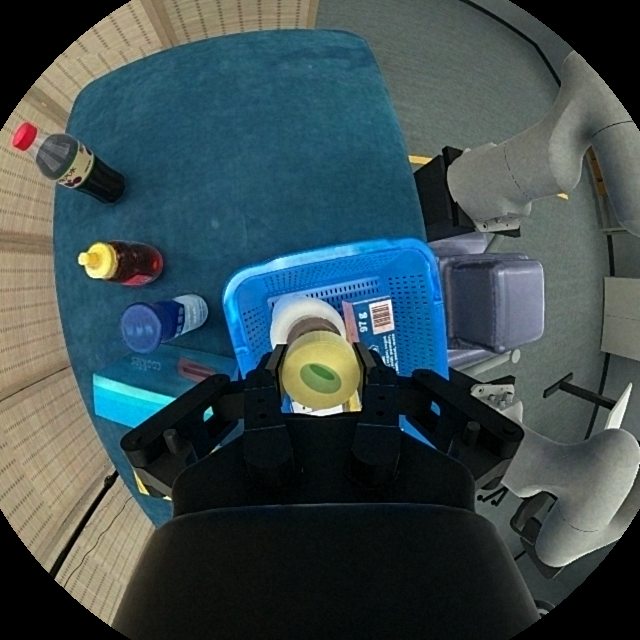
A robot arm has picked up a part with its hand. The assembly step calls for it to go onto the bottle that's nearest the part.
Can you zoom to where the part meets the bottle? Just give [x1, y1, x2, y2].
[270, 310, 380, 420]
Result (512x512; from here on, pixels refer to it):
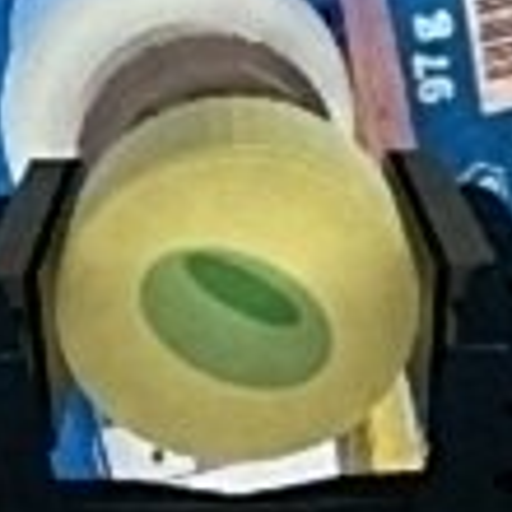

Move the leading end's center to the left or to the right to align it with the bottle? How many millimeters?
Right, 3 mm

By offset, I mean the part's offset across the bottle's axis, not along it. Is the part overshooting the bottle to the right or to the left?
left

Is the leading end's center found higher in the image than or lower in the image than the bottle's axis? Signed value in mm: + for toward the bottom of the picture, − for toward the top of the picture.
0

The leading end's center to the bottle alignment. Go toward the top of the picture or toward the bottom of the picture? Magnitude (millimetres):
0 mm

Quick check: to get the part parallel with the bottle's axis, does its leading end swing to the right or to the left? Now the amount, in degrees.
Left, 9°

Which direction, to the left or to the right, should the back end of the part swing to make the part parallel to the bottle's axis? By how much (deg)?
Right, 9°

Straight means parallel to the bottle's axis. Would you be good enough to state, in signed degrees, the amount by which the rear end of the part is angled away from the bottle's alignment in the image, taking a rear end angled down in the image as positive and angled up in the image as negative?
+9°

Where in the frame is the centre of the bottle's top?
(225, 190)

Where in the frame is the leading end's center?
(235, 248)

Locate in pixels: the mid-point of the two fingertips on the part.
(235, 239)

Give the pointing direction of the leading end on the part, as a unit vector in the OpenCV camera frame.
[-0.01, -0.28, 0.96]

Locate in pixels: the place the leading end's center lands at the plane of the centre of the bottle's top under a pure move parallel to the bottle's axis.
(202, 193)
